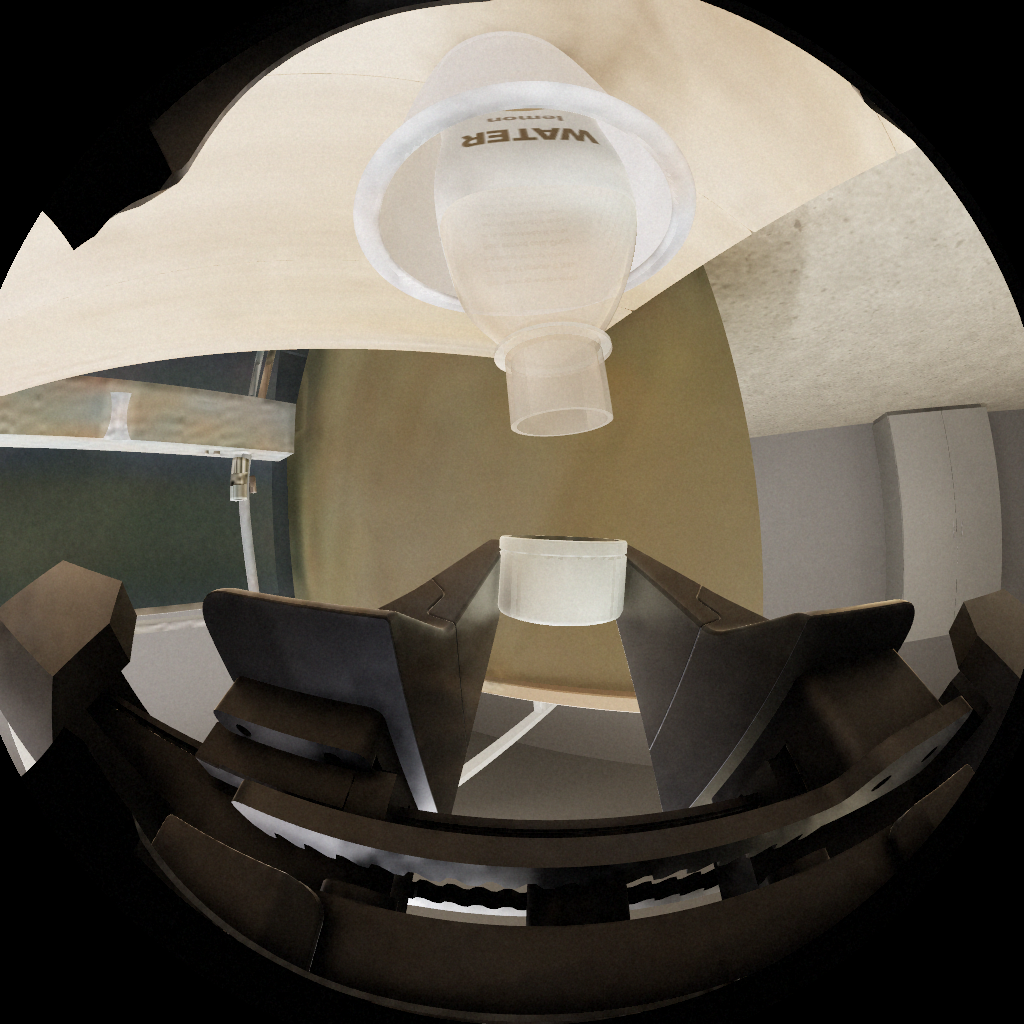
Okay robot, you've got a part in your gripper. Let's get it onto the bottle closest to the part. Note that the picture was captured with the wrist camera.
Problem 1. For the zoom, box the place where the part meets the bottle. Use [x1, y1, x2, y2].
[460, 350, 810, 700]
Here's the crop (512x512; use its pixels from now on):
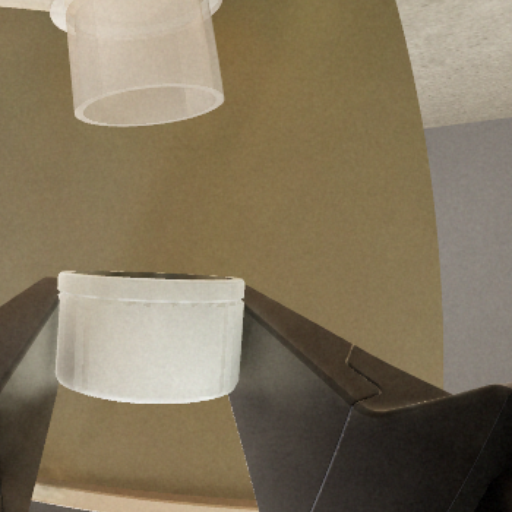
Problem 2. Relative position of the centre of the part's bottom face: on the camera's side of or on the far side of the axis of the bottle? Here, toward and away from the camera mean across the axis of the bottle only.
far side
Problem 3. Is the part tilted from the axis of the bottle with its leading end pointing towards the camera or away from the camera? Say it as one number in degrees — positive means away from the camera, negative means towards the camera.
-1
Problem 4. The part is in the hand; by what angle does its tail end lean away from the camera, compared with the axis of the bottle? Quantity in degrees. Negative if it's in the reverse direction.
+1
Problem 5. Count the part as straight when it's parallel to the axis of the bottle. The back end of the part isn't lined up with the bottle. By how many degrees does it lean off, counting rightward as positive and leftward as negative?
-7°
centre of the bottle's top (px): (149, 107)
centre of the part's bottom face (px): (151, 275)
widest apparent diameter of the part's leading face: 186 px
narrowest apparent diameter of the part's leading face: 7 px
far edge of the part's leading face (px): (152, 272)
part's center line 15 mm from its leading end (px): (147, 360)
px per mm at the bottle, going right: 6.1
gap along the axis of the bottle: 27.4 mm
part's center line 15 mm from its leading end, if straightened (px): (158, 360)
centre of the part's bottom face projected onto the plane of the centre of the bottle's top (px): (136, 121)
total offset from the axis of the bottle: 8.3 mm
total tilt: 7 deg
